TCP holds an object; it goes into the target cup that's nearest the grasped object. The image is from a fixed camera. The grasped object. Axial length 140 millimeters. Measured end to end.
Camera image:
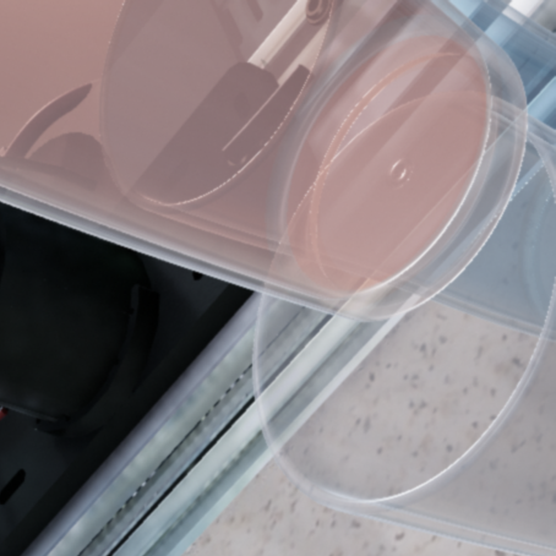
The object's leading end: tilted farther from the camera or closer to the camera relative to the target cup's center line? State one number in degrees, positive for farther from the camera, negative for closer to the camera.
-1
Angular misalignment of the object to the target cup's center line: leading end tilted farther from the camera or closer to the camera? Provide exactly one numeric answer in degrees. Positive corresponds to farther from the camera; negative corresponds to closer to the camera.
-1
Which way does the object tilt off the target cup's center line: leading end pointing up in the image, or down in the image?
down
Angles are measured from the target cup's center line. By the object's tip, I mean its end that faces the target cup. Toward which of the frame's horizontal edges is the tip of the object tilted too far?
Toward the bottom edge
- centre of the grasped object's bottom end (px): [412, 179]
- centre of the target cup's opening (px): [397, 297]
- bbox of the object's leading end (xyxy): [303, 36, 531, 323]
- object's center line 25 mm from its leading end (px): [317, 125]
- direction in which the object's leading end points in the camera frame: [0.75, 0.34, 0.56]
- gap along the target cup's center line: 4.6 mm
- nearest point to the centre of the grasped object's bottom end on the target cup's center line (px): [380, 290]
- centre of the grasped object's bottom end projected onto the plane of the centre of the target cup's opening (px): [429, 186]
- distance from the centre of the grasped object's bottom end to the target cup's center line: 22.0 mm
